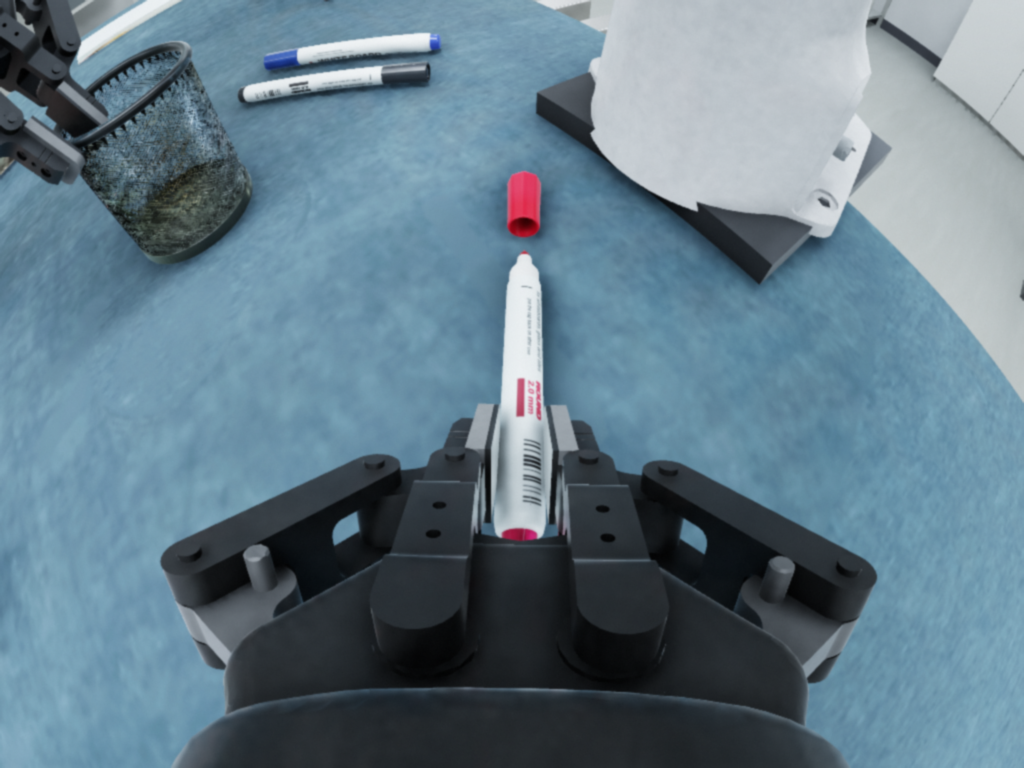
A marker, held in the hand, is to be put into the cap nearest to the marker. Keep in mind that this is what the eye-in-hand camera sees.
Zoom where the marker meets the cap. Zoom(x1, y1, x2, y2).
zoom(470, 200, 600, 330)
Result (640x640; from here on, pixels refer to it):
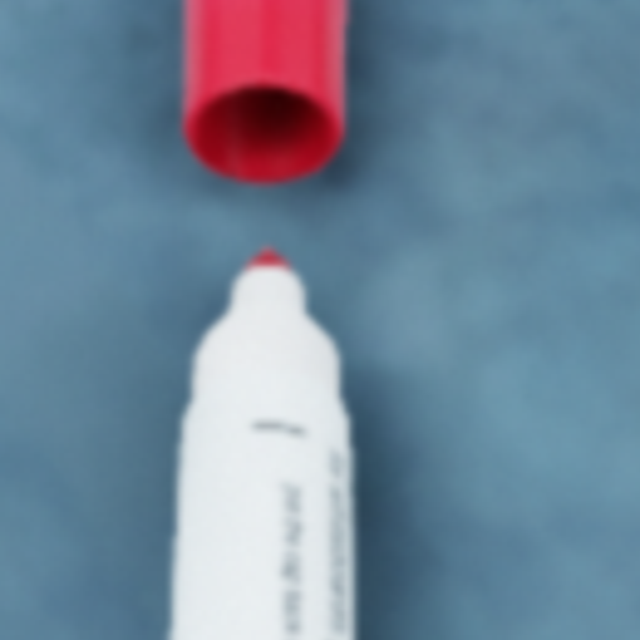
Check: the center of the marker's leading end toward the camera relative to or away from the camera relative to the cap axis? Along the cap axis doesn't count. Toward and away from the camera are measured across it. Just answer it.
away
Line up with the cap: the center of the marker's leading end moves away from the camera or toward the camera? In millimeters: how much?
toward, 3 mm
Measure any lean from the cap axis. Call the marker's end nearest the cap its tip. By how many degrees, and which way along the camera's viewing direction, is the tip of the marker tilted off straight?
14° away from the camera
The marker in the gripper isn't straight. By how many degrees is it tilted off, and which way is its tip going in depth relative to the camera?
14°, tip away from the camera
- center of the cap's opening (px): (263, 133)
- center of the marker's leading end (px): (268, 255)
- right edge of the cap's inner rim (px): (332, 135)
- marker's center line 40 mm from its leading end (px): (264, 539)
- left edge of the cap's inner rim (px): (194, 132)
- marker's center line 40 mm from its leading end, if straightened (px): (262, 614)
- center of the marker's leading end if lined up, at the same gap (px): (261, 235)
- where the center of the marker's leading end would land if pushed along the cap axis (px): (270, 154)
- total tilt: 14°
